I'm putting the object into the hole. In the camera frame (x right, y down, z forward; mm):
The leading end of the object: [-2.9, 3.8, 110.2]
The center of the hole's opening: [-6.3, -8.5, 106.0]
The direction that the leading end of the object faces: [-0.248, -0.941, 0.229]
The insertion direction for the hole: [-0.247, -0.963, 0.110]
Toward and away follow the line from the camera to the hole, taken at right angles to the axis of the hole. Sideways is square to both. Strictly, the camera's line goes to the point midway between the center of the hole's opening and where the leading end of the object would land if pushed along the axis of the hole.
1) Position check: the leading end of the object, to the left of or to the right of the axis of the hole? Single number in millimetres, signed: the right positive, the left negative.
0.4
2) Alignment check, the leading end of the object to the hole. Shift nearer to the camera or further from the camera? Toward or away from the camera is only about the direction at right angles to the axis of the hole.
nearer
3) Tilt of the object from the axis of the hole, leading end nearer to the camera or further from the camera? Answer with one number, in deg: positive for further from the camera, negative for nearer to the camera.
7
